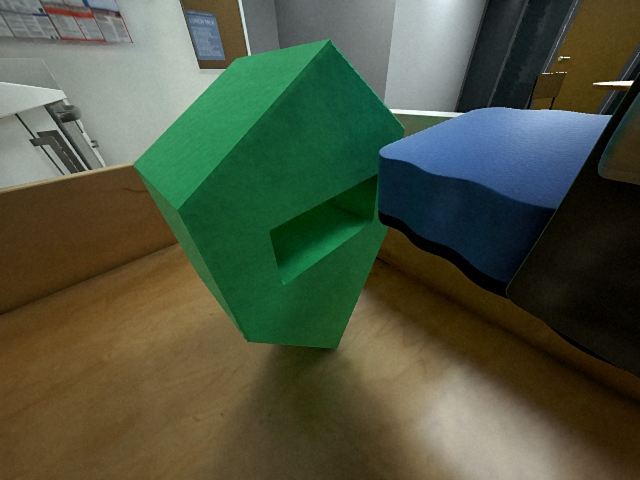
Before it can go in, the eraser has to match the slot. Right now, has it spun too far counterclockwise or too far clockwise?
counterclockwise
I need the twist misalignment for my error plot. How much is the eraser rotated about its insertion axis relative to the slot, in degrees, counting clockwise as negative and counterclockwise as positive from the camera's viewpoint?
6°
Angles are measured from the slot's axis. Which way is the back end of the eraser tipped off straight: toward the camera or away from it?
The back end is tipped toward the camera.
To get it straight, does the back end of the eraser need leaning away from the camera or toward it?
Away from the camera
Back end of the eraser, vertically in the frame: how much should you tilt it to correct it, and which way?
7°, up
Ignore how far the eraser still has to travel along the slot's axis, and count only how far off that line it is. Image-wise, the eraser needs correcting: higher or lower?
Lower
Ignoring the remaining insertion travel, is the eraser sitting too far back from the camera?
Yes.
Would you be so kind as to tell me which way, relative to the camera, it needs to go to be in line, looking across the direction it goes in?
Toward the camera
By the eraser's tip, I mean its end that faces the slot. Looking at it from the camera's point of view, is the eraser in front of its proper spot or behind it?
behind
